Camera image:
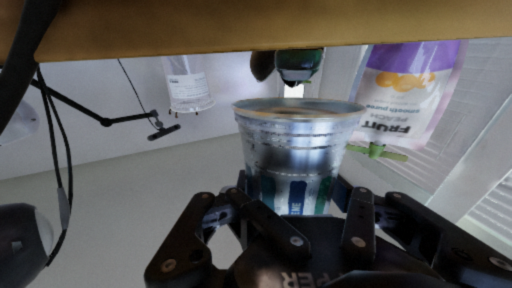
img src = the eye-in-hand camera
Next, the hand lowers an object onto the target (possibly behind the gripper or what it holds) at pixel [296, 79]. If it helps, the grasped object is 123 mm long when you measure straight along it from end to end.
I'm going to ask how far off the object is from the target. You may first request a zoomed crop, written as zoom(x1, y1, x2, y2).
zoom(210, 30, 430, 250)
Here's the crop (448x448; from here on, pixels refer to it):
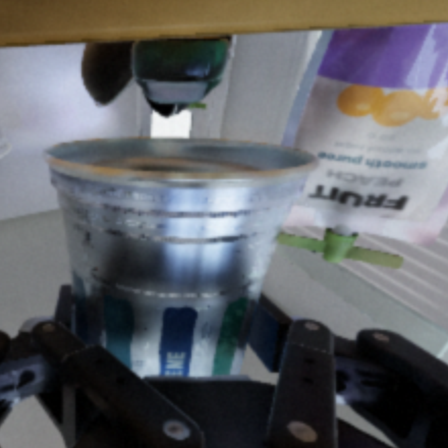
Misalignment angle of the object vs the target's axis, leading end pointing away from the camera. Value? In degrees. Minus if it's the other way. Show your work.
Leading end at [170, 148]
50 mm back along its center line: [160, 267]
If it were straight, that would be at [161, 256]
The difference has a component of 13.0 px closer to the camera
At about 1.35 px/mm, that's 13.0 / 1.35 = 9.6 mm
Its tail end leans asin(9.6 / 50) = 11° that way, so its leading end points farther from the camera
Answer: 11
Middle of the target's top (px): [175, 101]
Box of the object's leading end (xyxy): [42, 136, 320, 173]
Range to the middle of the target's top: 13.1 cm
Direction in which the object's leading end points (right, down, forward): [0.00, -0.93, -0.36]
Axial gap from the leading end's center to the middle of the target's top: 16.6 mm
